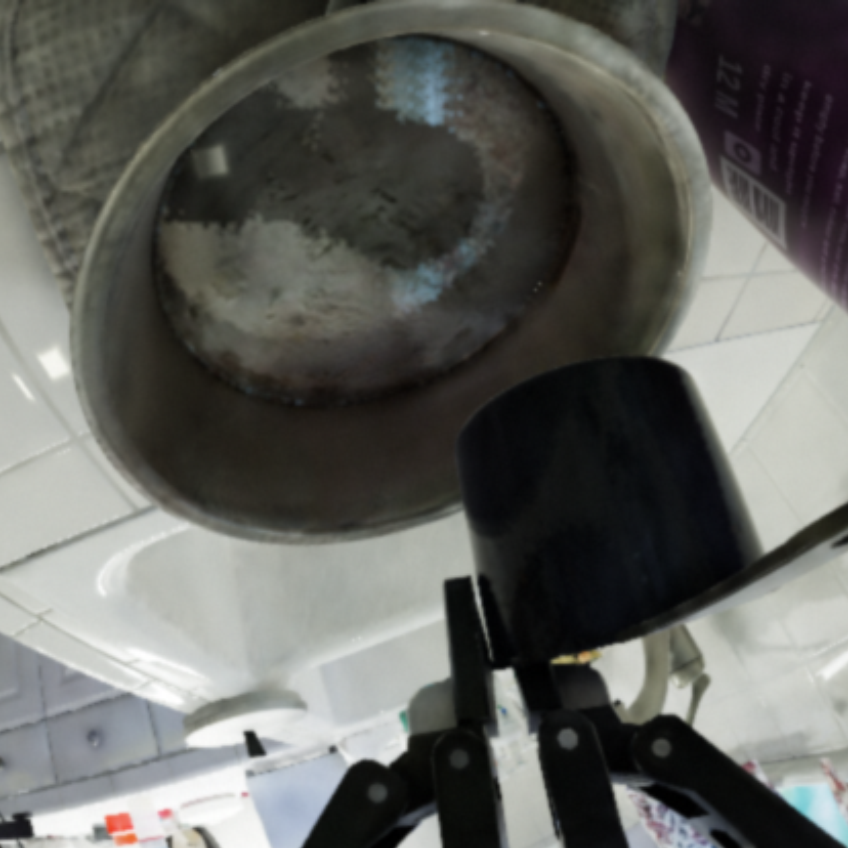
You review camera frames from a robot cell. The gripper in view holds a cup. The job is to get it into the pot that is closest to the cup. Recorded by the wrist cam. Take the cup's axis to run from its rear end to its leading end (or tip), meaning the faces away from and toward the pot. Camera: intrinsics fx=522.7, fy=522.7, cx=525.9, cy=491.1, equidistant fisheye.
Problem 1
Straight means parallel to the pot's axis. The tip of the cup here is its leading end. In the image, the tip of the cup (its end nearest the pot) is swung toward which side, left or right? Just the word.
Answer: right
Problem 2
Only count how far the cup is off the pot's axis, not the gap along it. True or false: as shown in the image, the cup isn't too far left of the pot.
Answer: True
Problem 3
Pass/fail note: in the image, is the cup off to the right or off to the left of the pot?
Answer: Off to the right
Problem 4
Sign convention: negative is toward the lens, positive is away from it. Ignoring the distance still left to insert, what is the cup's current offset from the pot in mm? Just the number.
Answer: 35.3
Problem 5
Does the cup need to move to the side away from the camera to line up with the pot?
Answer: No
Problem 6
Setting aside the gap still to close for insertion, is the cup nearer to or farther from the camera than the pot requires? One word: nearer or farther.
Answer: farther
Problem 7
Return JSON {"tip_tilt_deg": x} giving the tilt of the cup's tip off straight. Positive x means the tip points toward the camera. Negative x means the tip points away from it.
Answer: {"tip_tilt_deg": 6}
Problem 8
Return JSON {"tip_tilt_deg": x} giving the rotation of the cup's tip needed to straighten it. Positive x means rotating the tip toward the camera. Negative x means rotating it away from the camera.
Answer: {"tip_tilt_deg": -6}
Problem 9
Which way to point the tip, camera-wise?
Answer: Away from the camera.
